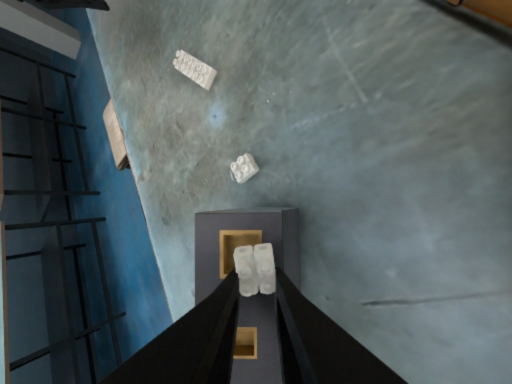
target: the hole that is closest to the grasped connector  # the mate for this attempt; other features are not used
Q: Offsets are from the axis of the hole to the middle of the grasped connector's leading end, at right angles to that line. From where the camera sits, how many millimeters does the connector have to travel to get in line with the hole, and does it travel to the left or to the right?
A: 10 mm, to the left
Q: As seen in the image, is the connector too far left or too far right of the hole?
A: Too far right
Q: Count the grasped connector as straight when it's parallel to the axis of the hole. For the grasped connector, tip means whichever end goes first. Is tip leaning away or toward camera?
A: toward
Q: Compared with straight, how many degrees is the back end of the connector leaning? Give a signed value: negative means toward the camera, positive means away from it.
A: +14°
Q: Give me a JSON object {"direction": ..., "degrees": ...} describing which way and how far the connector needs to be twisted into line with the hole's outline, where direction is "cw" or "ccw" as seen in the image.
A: {"direction": "cw", "degrees": 7}
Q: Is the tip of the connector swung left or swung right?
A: It's swung left.
